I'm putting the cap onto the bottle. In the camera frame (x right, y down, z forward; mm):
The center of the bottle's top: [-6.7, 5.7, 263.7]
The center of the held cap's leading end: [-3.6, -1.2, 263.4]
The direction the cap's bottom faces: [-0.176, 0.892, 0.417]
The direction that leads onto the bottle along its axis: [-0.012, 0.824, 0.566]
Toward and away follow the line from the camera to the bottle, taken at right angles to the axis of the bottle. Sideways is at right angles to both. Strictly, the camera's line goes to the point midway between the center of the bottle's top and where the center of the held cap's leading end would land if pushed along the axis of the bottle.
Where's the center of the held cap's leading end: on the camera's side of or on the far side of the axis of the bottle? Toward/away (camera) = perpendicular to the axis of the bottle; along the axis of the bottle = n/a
Far side
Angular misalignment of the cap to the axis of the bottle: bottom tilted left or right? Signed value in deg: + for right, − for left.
-9.6
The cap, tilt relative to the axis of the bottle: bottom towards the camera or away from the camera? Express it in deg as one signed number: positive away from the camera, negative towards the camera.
-9.3
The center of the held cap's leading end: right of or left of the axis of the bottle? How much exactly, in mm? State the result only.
3.1 mm right
